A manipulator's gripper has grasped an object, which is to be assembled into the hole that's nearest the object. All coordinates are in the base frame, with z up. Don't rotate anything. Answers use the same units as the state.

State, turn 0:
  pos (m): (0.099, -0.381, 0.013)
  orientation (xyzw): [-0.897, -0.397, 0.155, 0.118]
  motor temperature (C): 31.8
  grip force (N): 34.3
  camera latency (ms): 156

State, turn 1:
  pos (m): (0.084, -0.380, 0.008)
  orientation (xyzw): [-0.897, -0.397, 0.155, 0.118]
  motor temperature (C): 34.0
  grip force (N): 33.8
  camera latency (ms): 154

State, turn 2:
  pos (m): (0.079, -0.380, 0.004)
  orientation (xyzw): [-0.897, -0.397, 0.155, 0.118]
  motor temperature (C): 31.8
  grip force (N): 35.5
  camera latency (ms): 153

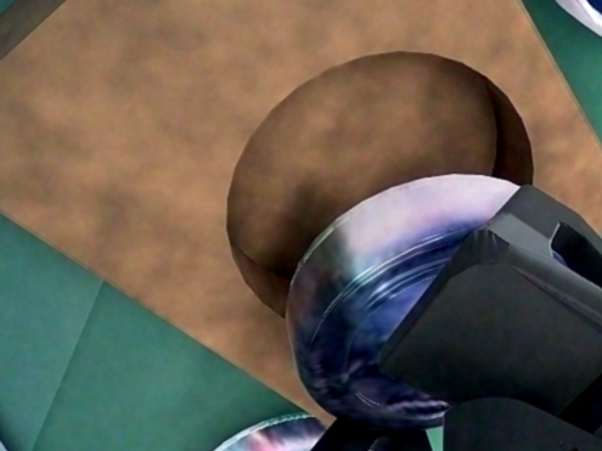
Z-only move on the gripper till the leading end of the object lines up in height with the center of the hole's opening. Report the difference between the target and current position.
(0.000, 0.000, -0.008)
